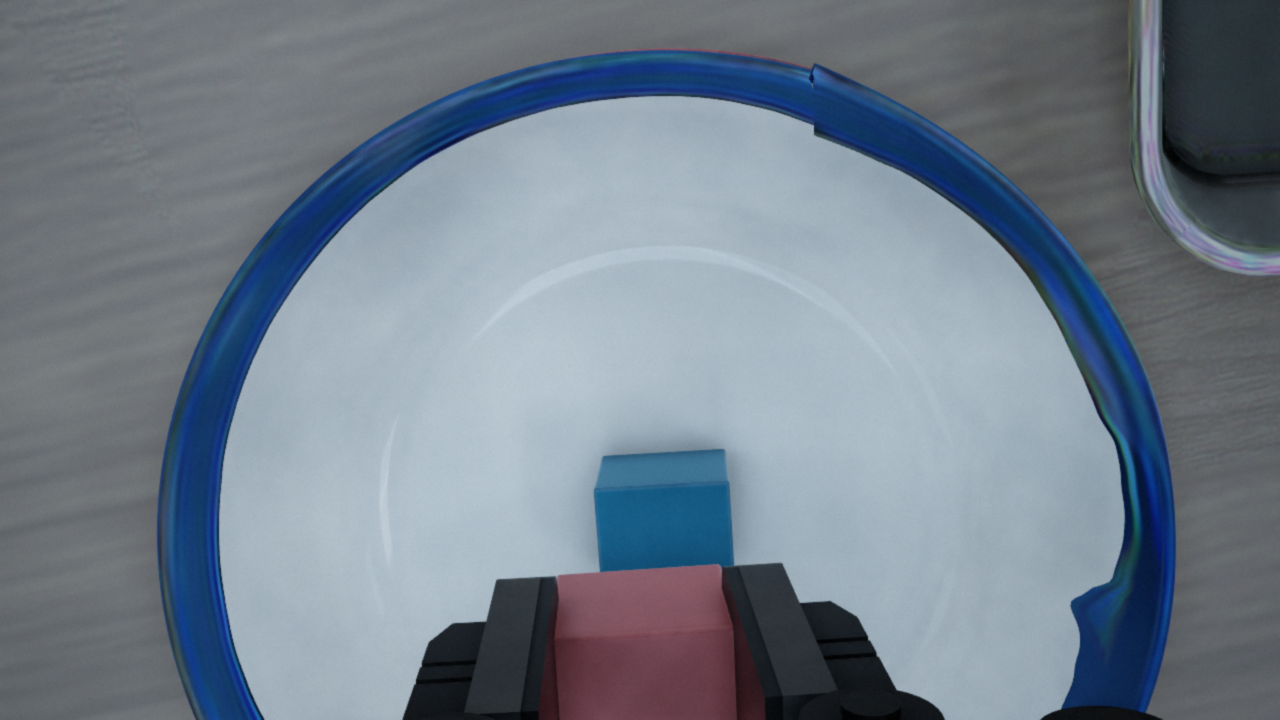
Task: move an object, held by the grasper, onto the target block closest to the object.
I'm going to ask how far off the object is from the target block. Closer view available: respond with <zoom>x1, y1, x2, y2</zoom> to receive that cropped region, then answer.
<zoom>540, 330, 930, 720</zoom>
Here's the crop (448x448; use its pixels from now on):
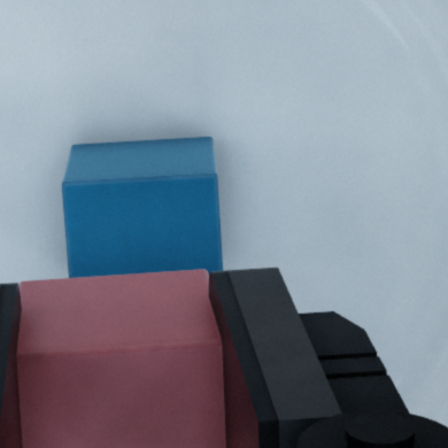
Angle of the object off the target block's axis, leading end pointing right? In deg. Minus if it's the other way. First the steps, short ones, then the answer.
Leading end at [118, 360]
20 mm back along its center line: [123, 444]
If it were straight, that would be at [112, 442]
The difference has a component of 11.3 px right
At about 10.49 px/mm, that's 11.3 / 10.49 = 1.1 mm
Its rear end leans asin(1.1 / 20) = 3° that way, so its leading end points left
Answer: -3
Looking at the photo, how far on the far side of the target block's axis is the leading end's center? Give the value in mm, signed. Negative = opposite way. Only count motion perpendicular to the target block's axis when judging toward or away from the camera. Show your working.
Leading end at [118, 360], target block at [144, 253]
Gap along the axis ≈ 33.4 mm
Pushed straight on, it lands at [126, 260]
Its miss has a component of 7.4 px away from the camera
Scale that way ≈ 7.37 px/mm
Offset = 7.4 / 7.37 = 1.0 mm
Answer: 1.0
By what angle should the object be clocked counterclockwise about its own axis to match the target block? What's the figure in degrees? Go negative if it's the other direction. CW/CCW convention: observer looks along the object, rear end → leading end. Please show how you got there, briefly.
Across its leading end, its midline runs from [25, 367] to [212, 354]
Matched to the target block, that would run from [25, 367] to [212, 354]
So it's rolled about 0°
Answer: 0
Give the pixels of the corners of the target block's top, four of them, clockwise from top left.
[60, 182], [218, 173], [227, 324], [71, 332]
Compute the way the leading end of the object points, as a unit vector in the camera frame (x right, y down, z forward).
[-0.02, -0.19, 0.98]
